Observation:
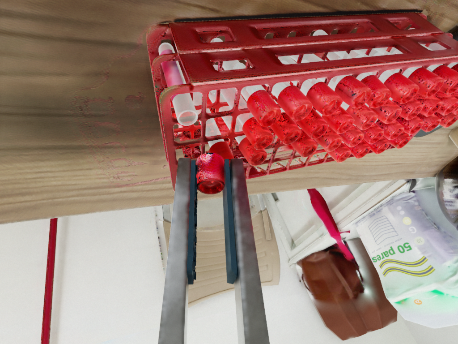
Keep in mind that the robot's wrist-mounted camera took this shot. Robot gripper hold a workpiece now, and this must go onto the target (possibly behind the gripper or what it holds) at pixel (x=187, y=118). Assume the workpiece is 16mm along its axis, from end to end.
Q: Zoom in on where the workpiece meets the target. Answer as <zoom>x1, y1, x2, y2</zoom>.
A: <zoom>140, 110, 250, 220</zoom>
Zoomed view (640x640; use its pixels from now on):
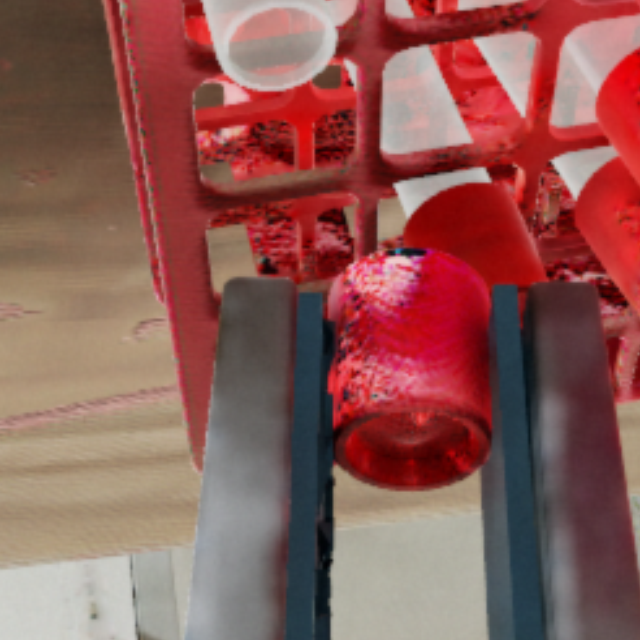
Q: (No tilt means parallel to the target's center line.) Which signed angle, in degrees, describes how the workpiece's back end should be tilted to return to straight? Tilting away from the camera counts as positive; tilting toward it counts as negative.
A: +4°
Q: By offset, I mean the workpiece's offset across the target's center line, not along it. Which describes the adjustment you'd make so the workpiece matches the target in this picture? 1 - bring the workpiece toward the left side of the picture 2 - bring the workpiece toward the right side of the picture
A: 1
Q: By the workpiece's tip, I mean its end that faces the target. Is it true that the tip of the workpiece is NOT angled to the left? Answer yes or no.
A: yes
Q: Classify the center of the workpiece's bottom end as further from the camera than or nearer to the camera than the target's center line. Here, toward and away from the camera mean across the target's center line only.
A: Further
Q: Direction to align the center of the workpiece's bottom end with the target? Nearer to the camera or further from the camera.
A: Nearer
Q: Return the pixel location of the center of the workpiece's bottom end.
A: [409, 298]
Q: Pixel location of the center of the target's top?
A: [278, 47]
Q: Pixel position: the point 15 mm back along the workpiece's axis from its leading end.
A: [411, 437]
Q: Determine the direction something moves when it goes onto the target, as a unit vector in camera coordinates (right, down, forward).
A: [-0.30, -0.79, 0.54]
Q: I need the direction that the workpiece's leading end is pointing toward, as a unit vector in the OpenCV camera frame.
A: [-0.06, -0.80, 0.60]
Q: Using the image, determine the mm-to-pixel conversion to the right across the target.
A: 10.8
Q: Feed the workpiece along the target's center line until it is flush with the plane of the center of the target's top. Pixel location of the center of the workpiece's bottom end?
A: [345, 110]
